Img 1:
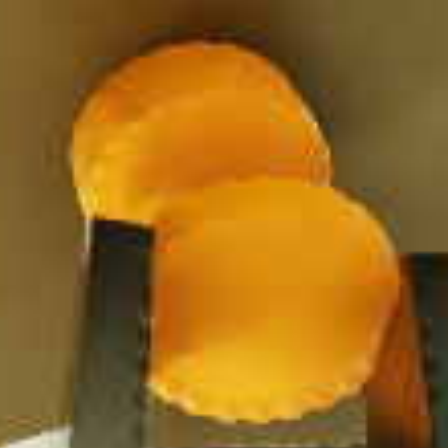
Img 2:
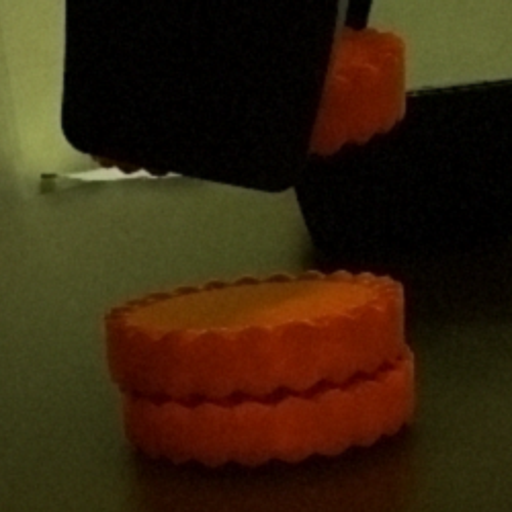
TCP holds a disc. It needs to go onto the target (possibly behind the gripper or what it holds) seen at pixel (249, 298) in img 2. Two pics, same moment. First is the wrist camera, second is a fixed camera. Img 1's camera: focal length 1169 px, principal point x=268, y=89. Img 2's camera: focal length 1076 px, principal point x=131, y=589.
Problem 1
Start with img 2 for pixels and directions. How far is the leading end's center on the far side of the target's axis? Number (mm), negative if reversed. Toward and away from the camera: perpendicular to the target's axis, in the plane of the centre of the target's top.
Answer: 1.8
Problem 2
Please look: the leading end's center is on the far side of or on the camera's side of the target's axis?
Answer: Far side
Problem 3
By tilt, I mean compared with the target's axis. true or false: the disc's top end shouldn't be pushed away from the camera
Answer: false
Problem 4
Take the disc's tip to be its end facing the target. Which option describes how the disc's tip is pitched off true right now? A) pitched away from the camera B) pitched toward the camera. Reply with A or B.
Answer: A
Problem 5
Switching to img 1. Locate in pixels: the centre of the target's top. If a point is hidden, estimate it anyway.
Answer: x=211, y=197
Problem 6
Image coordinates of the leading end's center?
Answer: x=258, y=284
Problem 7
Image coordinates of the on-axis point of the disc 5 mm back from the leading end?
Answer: x=262, y=314
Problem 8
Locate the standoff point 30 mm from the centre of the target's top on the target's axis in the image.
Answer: x=275, y=368
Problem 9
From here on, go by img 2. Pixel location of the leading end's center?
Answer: x=244, y=132
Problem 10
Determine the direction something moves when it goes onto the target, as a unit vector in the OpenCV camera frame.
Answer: [0.12, 0.90, 0.41]
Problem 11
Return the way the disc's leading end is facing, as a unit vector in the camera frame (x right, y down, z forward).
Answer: [0.14, 0.81, 0.56]
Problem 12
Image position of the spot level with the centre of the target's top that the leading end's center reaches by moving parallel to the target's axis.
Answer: x=255, y=294
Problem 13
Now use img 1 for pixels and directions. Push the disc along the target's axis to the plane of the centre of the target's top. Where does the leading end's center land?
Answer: x=225, y=199
